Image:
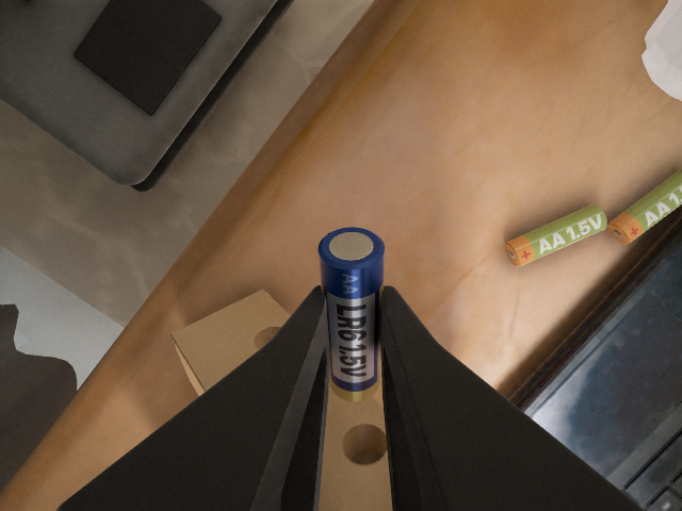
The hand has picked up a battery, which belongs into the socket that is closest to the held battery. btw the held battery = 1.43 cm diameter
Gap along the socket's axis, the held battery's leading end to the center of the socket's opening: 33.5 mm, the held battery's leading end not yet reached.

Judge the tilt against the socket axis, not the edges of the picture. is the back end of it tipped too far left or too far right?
right
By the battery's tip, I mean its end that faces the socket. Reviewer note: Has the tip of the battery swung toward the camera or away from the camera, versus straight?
The tip has swung 7° away from the camera.
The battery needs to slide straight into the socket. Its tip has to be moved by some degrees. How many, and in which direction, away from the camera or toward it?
7 degrees, toward the camera.
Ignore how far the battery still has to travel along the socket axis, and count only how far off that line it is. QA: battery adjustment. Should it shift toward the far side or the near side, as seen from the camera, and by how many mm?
Far side, 3 mm
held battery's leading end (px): (355, 381)
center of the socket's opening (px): (364, 443)
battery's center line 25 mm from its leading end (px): (353, 323)
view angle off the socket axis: 34°
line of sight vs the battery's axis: 34°
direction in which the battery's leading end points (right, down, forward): [0.04, 0.76, 0.65]
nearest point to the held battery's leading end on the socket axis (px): (354, 374)
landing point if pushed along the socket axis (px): (365, 451)
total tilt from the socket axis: 8°
